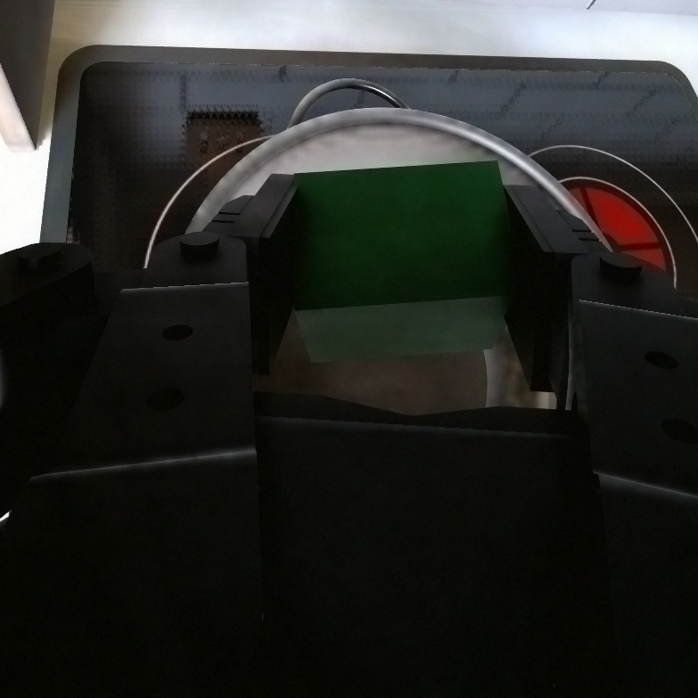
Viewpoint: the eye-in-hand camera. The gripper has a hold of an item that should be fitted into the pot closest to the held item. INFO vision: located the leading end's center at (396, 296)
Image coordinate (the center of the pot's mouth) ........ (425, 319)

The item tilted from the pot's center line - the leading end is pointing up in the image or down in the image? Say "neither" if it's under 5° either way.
neither

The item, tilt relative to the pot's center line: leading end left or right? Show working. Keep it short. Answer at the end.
Leading end at (396, 296)
30 mm back along its center line: (401, 243)
If it were straight, that would be at (442, 249)
The difference has a component of 38.6 px left
At about 5.13 px/mm, that's 38.6 / 5.13 = 7.5 mm
Its tail end leans asin(7.5 / 30) = 14° that way, so its leading end points right
=> Right

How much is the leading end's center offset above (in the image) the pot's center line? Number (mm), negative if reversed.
+2.1

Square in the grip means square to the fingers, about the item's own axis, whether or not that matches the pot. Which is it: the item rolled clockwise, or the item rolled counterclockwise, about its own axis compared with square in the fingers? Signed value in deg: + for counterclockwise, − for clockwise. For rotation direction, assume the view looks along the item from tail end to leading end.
+7

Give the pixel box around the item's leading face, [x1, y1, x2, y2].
[309, 236, 491, 362]

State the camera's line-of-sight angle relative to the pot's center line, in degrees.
24°

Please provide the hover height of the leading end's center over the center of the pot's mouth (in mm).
9.7 mm

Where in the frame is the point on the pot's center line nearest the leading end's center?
(439, 308)

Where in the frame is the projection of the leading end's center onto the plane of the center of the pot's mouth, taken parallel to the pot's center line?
(384, 308)
